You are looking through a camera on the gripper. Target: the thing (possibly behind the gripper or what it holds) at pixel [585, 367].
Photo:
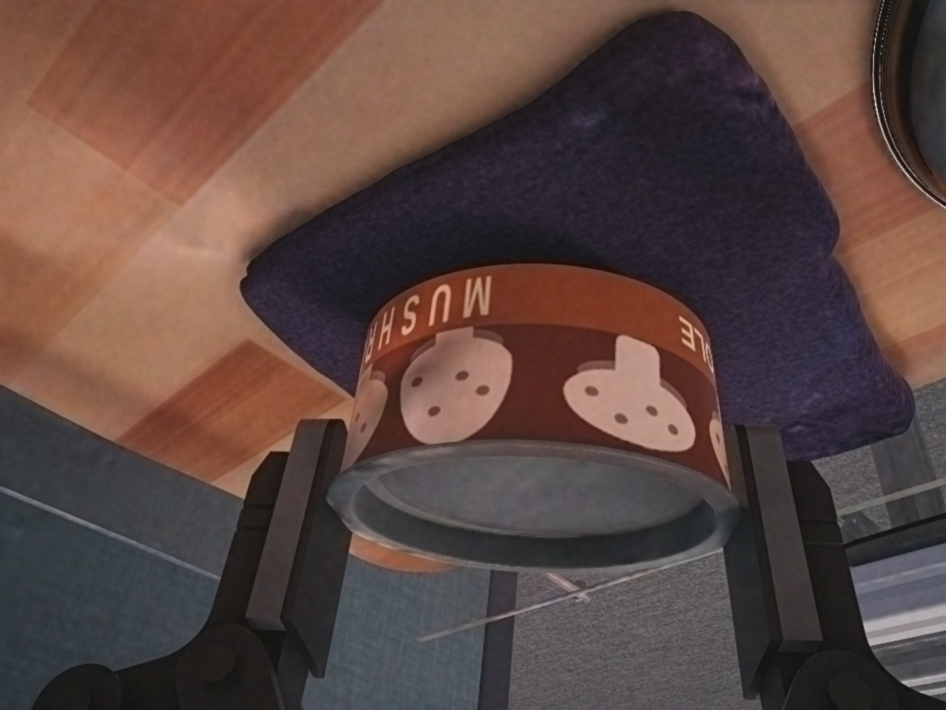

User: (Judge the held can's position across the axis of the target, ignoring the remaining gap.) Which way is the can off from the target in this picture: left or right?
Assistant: left
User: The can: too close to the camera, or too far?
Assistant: Too close
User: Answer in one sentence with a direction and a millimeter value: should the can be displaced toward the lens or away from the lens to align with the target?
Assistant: It should be displaced 13 mm away from the lens.
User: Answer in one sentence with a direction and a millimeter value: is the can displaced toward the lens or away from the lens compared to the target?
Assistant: It is displaced 13 mm toward the lens.
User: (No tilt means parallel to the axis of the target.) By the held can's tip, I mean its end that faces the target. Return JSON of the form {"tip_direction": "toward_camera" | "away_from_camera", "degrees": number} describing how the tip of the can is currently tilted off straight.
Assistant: {"tip_direction": "toward_camera", "degrees": 12}
